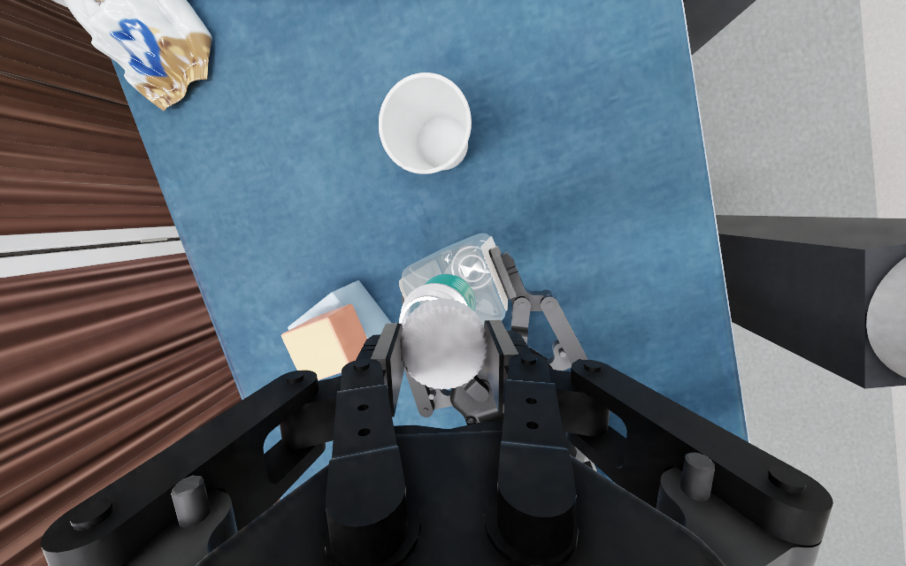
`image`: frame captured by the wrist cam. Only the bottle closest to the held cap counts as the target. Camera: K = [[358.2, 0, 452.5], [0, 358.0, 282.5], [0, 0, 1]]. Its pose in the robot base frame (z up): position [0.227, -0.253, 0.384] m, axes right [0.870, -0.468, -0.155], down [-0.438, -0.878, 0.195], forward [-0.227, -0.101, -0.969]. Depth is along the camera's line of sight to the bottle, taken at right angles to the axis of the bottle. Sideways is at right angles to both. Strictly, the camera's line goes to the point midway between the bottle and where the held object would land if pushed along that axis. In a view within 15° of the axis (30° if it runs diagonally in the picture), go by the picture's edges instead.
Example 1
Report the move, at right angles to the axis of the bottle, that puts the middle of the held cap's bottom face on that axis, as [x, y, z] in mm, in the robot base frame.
[-8.9, 4.4, 0.0]
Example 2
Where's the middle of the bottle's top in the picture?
(428, 327)
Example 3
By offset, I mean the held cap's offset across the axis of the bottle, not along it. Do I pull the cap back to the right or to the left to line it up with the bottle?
left
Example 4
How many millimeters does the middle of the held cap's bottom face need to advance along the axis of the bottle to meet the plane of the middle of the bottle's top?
14.6 mm
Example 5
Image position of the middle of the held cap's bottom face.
(443, 337)
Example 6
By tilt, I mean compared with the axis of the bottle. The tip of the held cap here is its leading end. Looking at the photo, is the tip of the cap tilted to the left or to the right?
To the left.
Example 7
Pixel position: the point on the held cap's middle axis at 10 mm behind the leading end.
(443, 346)
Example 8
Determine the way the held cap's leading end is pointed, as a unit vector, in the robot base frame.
[-0.16, 0.10, -0.98]
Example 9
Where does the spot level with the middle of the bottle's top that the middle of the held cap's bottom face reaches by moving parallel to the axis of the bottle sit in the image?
(448, 327)
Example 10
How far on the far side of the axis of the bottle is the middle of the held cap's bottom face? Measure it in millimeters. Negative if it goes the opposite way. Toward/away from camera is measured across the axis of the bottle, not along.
-5.3
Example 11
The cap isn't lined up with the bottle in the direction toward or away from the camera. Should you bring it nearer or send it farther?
Farther
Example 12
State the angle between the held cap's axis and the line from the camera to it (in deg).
21
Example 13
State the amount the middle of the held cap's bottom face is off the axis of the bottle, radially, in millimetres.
9.9
